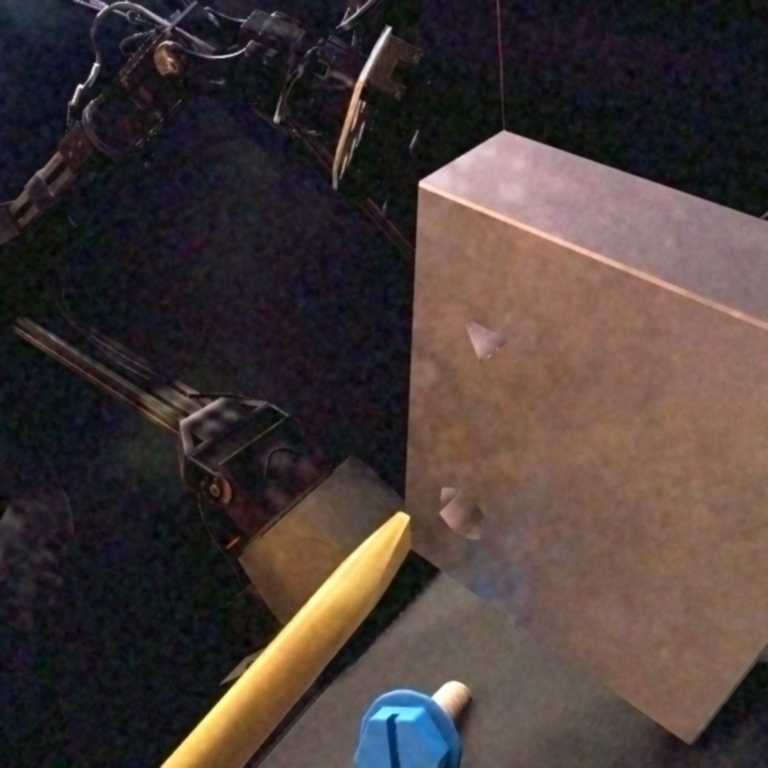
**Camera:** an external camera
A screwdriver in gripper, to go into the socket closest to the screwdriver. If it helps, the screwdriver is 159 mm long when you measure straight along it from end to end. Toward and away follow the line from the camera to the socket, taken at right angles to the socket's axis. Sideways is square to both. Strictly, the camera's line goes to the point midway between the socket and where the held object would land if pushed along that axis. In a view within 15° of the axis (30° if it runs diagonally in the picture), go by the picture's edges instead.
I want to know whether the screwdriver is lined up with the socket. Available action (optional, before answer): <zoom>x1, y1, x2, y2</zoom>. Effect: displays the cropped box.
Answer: <zoom>300, 400, 630, 730</zoom>
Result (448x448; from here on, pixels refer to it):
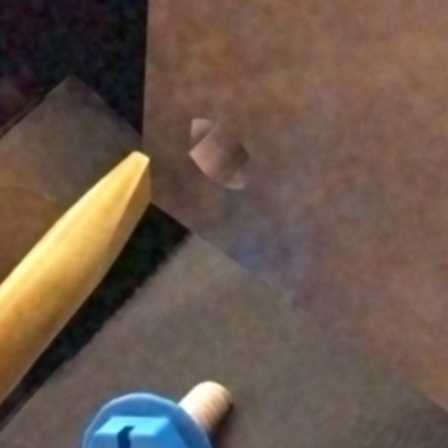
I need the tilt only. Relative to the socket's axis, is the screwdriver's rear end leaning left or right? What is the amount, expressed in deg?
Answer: 4° right
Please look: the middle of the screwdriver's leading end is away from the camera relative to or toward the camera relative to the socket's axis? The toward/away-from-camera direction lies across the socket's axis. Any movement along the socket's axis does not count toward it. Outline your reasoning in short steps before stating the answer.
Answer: Leading end at (144, 173), socket at (218, 154)
Gap along the axis ≈ 10.5 mm
Pushed straight in, it lands at (182, 135)
Its miss has a component of 11.5 px away from the camera
Scale that way ≈ 3.01 px/mm
Offset = 11.5 / 3.01 = 3.8 mm
Answer: away
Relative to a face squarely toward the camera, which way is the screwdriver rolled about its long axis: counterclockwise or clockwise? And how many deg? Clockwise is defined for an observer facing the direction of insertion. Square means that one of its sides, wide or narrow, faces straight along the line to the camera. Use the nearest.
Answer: 22° counterclockwise
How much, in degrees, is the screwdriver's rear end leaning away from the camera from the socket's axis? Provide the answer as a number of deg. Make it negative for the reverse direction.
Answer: 4
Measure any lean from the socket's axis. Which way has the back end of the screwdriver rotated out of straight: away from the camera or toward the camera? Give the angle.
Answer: Away from the camera, 4°
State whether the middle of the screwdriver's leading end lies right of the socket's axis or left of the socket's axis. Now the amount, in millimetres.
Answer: 6.5 mm left
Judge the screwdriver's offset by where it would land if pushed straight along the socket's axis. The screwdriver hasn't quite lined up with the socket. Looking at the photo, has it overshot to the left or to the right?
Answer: It has overshot to the left.
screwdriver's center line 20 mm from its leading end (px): (68, 262)
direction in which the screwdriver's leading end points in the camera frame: [0.61, -0.60, 0.51]
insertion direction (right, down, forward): [0.64, -0.53, 0.56]
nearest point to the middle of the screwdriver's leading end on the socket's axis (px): (180, 194)
